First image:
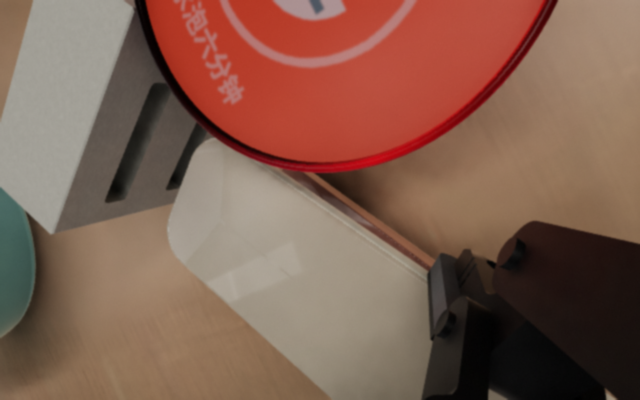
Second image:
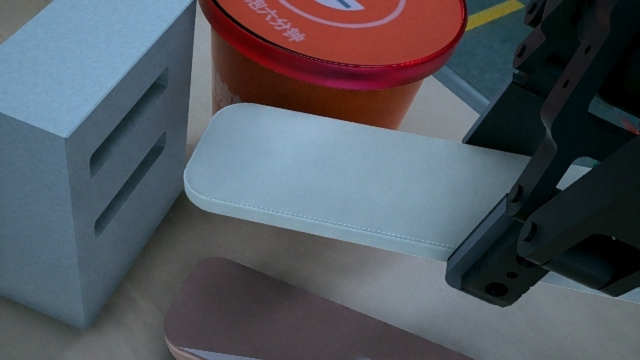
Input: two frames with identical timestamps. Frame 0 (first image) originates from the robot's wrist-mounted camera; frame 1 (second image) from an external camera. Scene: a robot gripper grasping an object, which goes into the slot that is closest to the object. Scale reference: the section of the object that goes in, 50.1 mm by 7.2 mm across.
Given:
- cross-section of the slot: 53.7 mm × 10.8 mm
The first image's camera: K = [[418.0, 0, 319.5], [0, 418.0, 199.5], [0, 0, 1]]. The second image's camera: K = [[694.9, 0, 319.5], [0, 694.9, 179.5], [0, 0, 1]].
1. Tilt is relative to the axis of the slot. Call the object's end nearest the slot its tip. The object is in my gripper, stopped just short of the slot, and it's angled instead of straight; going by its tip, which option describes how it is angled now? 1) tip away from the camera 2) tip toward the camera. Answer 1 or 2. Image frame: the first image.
1

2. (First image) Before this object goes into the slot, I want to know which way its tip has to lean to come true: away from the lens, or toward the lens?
Toward the lens
